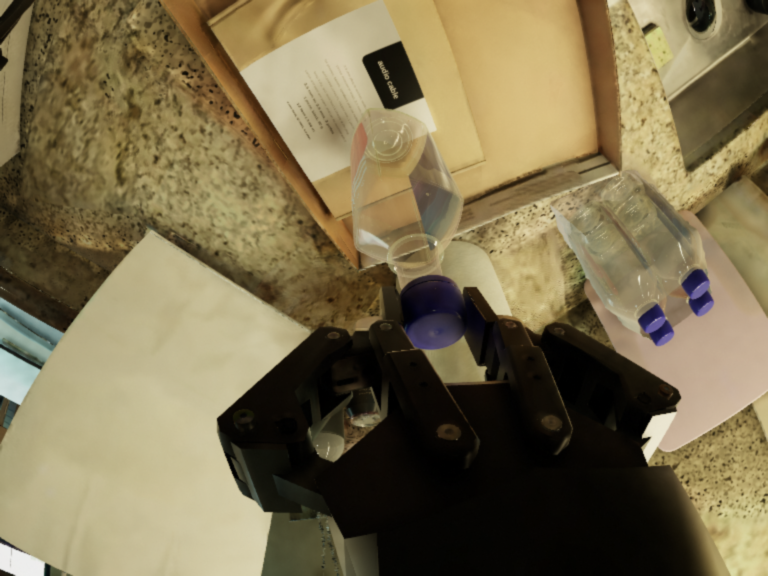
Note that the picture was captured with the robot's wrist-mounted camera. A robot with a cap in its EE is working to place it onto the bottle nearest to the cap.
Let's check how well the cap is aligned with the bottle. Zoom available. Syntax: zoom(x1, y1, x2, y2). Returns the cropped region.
zoom(370, 230, 500, 360)
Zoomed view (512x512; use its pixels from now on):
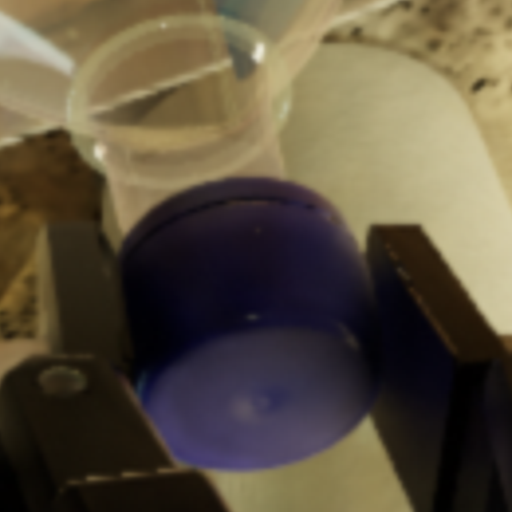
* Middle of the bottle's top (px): (202, 202)
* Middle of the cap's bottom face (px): (234, 263)
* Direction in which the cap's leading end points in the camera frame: [-0.05, -0.69, 0.72]
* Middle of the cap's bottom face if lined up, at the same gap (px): (222, 292)
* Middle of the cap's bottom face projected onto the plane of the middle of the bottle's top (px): (213, 173)
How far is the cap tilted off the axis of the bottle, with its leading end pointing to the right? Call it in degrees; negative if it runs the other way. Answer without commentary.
+2
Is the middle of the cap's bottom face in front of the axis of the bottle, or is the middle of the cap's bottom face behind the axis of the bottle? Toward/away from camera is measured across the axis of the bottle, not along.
In front
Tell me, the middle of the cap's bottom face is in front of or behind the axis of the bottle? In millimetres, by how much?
4.9 mm in front
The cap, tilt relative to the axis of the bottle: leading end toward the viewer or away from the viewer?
Away
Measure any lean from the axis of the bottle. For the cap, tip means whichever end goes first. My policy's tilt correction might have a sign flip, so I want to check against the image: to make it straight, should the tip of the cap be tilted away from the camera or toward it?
The tip should be tilted toward the camera.
